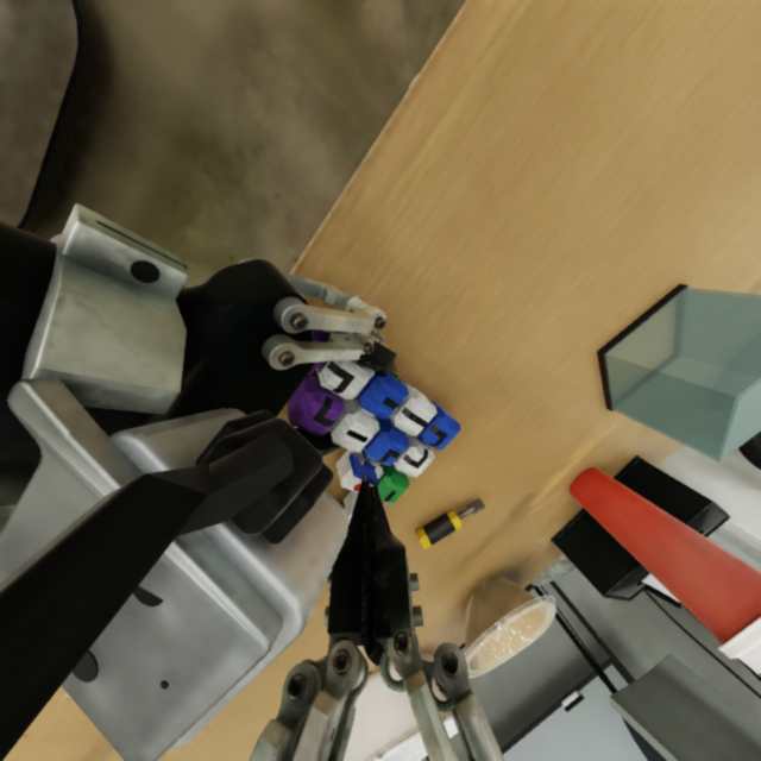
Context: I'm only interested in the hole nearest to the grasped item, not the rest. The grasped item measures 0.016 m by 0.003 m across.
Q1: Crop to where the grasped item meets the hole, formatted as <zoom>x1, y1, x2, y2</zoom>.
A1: <zoom>310, 410, 430, 530</zoom>
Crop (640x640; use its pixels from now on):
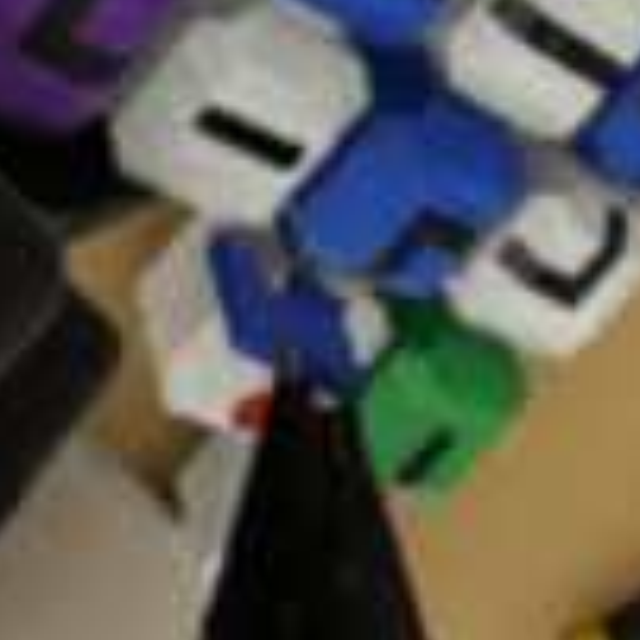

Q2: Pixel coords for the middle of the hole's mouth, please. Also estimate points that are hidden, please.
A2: [251, 141]

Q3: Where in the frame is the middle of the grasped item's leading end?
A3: [264, 257]

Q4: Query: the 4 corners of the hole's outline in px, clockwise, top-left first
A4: [209, 105], [310, 154], [291, 175], [190, 128]

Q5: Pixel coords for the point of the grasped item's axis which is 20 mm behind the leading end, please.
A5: [297, 357]

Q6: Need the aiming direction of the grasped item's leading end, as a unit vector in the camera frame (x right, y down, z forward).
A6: [-0.25, -0.23, 0.94]

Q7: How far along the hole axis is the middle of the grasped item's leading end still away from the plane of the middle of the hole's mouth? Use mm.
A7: 17 mm

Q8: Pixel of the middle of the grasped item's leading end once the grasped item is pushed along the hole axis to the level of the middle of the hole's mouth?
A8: [230, 165]

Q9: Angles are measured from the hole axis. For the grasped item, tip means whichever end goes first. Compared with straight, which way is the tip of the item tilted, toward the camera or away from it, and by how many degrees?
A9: Away from the camera, 13.8°

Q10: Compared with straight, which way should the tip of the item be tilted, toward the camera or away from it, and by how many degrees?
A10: Toward the camera, 13.8°

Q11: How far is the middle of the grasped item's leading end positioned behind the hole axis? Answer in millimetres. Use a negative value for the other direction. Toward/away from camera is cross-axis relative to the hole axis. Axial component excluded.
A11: 2

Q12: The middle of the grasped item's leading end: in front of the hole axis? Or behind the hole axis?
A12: Behind
